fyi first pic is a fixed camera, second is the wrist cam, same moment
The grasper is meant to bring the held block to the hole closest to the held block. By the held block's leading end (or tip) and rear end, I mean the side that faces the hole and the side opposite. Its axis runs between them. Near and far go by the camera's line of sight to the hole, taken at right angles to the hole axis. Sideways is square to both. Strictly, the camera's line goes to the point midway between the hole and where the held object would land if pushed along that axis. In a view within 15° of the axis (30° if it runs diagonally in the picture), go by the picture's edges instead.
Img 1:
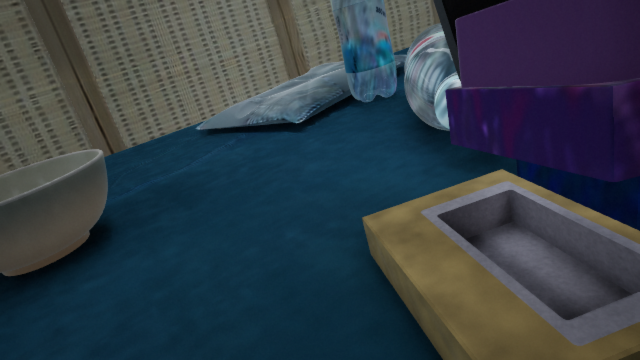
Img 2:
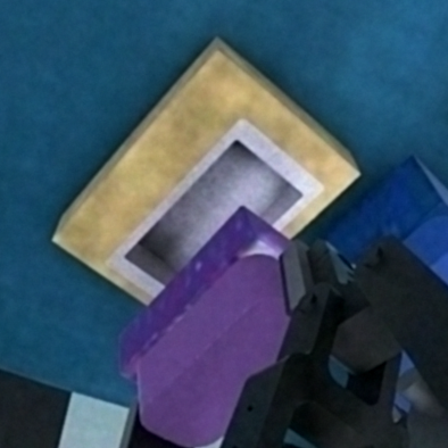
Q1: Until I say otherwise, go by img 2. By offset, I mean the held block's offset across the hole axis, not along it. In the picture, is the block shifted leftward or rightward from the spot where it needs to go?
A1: It's shifted rightward.
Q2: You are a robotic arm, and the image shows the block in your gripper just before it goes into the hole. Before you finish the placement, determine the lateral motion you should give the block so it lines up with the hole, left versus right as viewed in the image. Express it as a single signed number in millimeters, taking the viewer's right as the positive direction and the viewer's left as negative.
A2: -1.0 mm
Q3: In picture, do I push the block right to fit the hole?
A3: No
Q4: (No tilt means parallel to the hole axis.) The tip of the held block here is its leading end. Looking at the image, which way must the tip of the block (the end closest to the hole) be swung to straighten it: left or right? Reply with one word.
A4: right
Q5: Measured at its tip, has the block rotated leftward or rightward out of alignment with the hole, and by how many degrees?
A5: Leftward, 8°
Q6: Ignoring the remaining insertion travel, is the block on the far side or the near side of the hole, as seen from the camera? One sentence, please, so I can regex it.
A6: It is on the far side.
